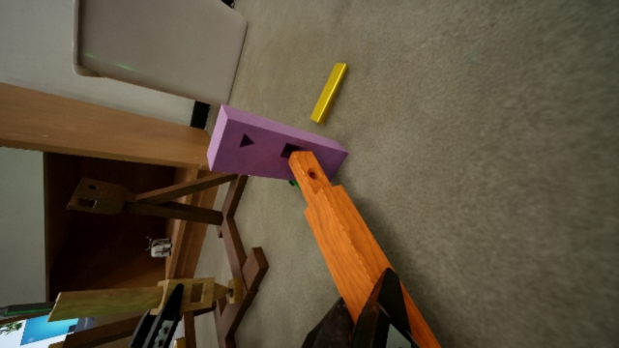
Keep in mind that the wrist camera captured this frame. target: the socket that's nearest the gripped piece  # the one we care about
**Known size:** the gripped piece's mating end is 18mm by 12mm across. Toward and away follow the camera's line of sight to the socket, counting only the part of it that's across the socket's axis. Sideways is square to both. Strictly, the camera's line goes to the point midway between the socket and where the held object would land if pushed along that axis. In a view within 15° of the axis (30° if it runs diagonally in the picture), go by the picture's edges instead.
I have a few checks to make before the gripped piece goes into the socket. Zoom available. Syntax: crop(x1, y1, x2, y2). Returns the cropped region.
crop(250, 110, 360, 220)
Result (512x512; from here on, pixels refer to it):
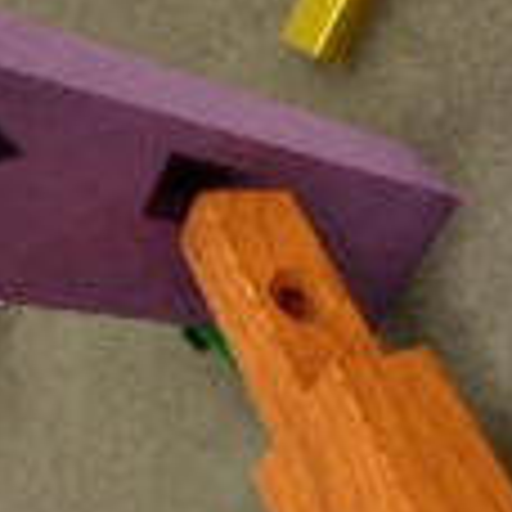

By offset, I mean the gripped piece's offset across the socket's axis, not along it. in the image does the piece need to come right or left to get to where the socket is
left

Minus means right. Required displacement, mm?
2.5 mm

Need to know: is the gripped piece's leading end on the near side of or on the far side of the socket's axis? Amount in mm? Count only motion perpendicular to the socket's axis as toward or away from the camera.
far side, 5.1 mm

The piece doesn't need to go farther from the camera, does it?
No, it doesn't.

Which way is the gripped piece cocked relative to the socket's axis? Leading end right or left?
right

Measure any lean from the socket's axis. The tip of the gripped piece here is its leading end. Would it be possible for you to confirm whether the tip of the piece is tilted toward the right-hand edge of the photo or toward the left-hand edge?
It is tilted toward the right-hand edge.

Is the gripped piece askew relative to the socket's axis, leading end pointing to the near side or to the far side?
near side

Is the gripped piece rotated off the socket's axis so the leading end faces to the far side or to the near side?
near side

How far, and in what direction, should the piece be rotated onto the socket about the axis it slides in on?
12 degrees clockwise

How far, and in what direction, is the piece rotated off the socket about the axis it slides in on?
12 degrees counterclockwise

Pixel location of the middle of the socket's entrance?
(201, 195)

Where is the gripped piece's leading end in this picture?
(233, 214)

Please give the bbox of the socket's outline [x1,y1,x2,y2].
[140, 152, 260, 234]

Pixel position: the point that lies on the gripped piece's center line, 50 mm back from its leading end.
(359, 456)

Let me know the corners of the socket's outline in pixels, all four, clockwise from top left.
(171, 152), (260, 175), (228, 234), (140, 216)

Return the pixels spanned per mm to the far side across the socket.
4.4

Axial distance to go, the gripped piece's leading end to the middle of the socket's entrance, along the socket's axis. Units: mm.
3.3 mm

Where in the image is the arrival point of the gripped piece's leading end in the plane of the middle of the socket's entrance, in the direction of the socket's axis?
(225, 204)

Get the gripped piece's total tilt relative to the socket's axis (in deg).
12°
